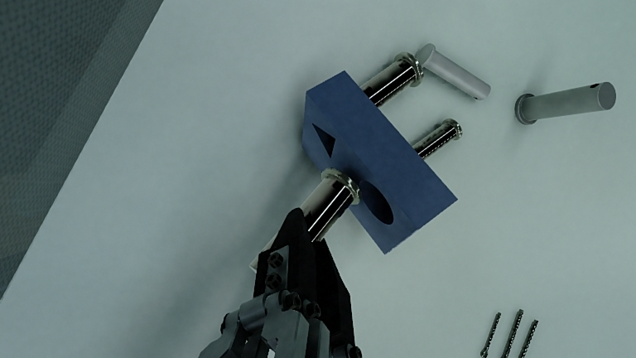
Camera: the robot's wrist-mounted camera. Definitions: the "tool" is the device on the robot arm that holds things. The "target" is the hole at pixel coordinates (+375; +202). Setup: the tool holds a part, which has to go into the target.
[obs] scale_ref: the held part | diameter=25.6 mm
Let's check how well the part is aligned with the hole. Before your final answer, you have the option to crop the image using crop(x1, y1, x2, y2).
crop(250, 120, 410, 280)
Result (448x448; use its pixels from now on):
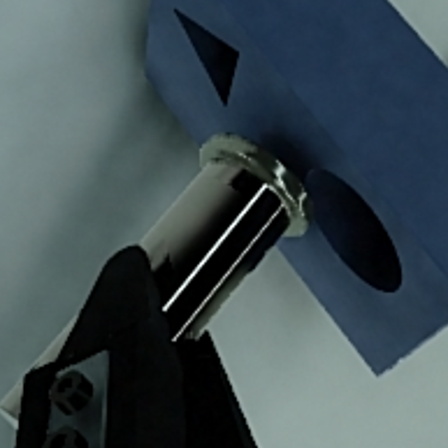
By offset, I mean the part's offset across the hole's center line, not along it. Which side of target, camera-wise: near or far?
Far.
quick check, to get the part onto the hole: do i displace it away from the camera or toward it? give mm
toward the camera, 8.4 mm
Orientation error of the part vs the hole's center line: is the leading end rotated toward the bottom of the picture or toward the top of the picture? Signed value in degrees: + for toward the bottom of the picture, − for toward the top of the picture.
-16
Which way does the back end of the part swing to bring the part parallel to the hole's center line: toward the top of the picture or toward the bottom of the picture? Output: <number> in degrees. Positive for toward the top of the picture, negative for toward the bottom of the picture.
+16
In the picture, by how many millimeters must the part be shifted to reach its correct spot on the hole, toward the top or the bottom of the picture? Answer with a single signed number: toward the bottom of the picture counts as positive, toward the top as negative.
+17.7 mm
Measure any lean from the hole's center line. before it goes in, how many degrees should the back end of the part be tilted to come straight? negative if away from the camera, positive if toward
-4°
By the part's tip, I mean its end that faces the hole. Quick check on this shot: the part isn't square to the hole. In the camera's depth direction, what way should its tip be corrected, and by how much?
Toward the camera, 4°
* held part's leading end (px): (262, 178)
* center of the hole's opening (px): (351, 231)
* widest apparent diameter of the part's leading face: 132 px
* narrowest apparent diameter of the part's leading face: 52 px
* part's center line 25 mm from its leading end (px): (182, 273)
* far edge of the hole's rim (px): (328, 242)
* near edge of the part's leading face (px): (282, 159)
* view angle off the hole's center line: 68°
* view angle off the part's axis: 67°
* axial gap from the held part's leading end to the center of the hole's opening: 5.6 mm
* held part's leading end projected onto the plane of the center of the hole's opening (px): (285, 163)
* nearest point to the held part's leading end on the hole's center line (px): (328, 247)
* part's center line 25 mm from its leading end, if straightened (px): (156, 247)
